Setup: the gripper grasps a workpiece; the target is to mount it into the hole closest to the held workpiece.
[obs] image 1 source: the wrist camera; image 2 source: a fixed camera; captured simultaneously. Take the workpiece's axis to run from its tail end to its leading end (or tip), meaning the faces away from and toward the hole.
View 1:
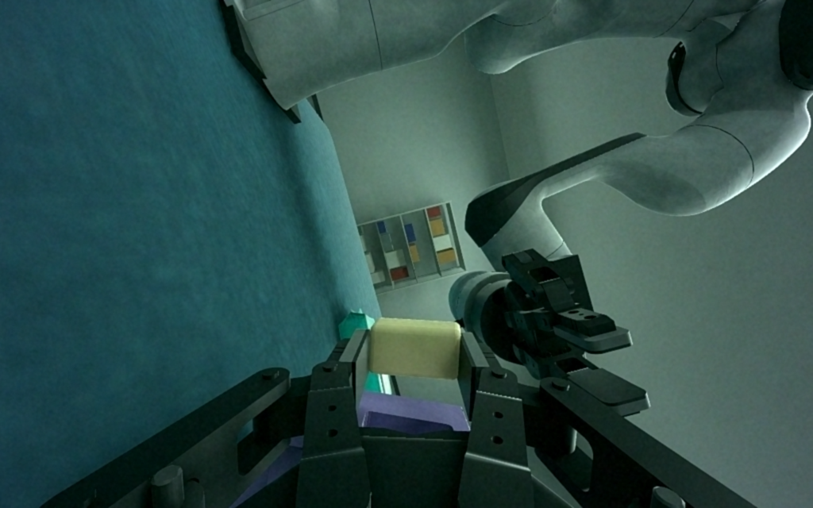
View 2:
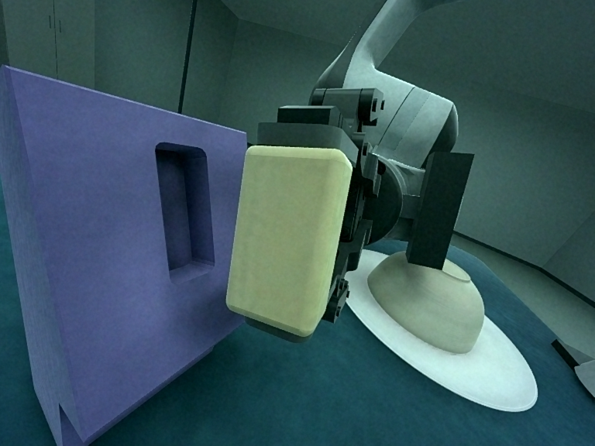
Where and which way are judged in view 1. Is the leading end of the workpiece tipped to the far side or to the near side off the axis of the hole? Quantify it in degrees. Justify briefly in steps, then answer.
If it were straight, the workpiece would be seen about 72° from end-on
It's seen about 63° from end-on
Its tail end leans 72 - 63 = 9° to the near side, so its leading end points to the far side
So: 9° to the far side
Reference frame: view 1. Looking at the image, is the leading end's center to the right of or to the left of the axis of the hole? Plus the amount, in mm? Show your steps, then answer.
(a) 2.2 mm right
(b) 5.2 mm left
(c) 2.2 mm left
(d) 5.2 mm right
Leading end at x=413, y=371, hole at x=409, y=426
Gap along the axis ≈ 26.8 mm
Pushed straight in, it lands at x=404, y=425
Its miss has a component of 4.5 px left
Scale that way ≈ 2.05 px/mm
Offset = 4.5 / 2.05 = 2.2 mm
So: c
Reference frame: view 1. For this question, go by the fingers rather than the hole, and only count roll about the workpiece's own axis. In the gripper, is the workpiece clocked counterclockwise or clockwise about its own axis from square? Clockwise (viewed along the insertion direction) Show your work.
Across its leading end, its midline runs from x=372, y=367 to x=456, y=374
Square in the fingers, that would run from x=371, y=370 to x=456, y=372
So it's rolled about 6° clockwise
So: clockwise
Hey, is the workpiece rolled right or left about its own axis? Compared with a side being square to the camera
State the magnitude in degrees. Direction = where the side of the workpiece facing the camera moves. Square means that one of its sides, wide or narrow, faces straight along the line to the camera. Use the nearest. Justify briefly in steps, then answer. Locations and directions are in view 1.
Across its leading end, its midline runs from x=372, y=367 to x=456, y=374
Square to the camera, that would run from x=371, y=369 to x=456, y=372
So it's rolled about 6° left
So: 6° left
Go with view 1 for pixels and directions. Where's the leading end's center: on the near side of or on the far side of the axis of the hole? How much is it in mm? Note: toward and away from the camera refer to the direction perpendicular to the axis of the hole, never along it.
0.3 mm to the near side
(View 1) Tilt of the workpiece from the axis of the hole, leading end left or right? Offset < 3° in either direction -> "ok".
right
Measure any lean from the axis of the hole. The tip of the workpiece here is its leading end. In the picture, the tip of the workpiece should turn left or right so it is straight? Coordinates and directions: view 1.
left
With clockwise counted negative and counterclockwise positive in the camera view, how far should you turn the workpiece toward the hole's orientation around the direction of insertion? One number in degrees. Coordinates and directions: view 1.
+7°
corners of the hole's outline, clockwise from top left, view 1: x=366, y=410, x=452, y=425, x=457, y=444, x=361, y=428
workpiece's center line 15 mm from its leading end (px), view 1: x=414, y=341
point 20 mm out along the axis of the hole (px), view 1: x=415, y=385
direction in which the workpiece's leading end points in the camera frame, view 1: [-0.01, 0.99, 0.10]
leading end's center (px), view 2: x=248, y=228
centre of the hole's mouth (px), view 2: x=189, y=214
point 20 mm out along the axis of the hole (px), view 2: x=230, y=218
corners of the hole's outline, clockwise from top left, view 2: x=153, y=140, x=206, y=148, x=215, y=269, x=170, y=287
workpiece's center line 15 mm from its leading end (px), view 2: x=297, y=240
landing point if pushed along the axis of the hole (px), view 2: x=190, y=221
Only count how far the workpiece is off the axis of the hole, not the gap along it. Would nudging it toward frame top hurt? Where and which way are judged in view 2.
No
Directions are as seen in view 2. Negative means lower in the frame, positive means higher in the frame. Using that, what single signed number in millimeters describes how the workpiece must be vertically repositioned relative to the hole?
+2.1 mm
